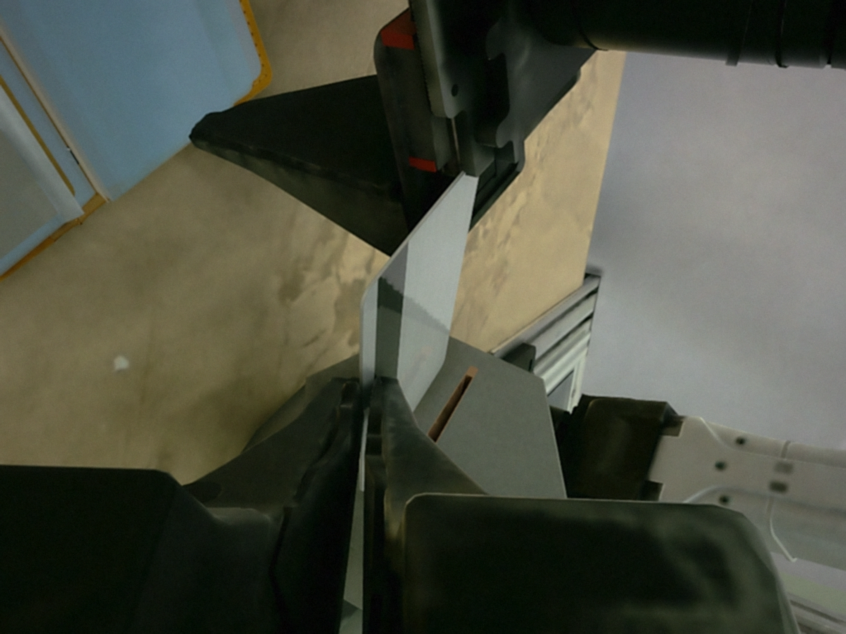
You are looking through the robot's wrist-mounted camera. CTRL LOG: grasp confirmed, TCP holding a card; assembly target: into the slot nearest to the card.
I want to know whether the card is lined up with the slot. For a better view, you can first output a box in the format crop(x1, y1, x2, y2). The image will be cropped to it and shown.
crop(180, 170, 610, 600)
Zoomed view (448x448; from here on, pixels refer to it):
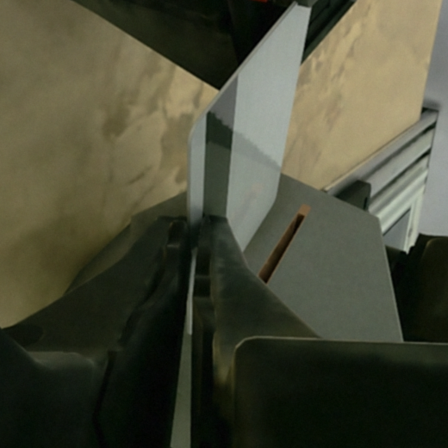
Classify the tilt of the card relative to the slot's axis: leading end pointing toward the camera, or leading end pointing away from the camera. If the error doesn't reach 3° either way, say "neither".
neither
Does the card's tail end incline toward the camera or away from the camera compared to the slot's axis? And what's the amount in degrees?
1° away
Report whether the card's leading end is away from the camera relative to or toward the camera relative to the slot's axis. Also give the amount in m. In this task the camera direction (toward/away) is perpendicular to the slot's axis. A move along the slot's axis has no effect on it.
0.0016 m away
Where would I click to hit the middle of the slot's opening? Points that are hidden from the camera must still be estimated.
(261, 280)
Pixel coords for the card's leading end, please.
(234, 263)
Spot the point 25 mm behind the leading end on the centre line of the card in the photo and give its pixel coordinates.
(239, 216)
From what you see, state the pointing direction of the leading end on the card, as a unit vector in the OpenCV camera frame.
[-0.08, 0.64, 0.77]
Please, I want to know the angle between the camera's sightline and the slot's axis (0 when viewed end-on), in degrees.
28
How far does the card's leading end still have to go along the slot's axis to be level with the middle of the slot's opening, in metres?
0.0050 m
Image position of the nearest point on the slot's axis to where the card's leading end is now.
(263, 272)
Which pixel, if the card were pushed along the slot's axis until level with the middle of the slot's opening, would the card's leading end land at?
(233, 271)
